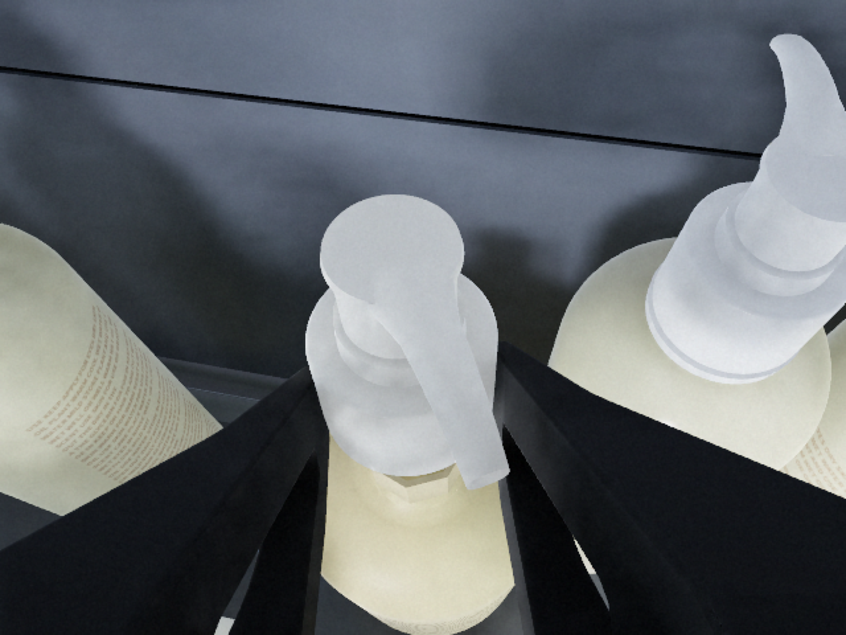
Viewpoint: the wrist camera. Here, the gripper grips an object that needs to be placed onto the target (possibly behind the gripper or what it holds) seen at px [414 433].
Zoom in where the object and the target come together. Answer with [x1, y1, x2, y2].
[120, 170, 580, 630]
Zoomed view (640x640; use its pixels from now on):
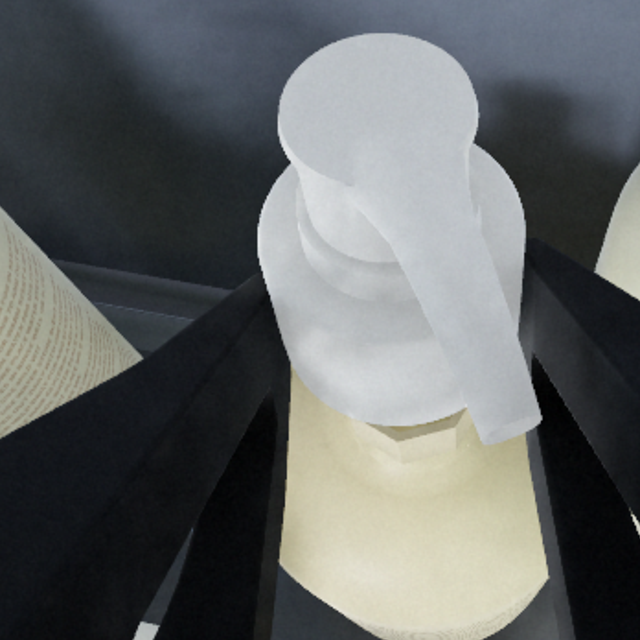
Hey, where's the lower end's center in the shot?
(400, 312)
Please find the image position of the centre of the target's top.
(409, 366)
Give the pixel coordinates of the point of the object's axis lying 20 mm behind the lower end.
(390, 224)
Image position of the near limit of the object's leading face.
(420, 424)
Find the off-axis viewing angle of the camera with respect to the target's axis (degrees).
17.8
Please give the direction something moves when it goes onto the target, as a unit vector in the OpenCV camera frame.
[0.04, 0.46, 0.89]
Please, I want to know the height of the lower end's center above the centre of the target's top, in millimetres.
36.5
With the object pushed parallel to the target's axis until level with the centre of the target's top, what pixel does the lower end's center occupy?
(414, 394)
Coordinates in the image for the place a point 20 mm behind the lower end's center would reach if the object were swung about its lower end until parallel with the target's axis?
(389, 244)
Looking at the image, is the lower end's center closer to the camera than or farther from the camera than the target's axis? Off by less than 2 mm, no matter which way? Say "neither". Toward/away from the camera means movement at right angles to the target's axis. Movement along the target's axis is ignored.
closer
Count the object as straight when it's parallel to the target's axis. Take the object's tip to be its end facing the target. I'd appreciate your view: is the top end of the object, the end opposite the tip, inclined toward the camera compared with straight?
No
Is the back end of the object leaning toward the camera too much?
No
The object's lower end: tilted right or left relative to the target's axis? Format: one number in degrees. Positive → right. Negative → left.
-1.4
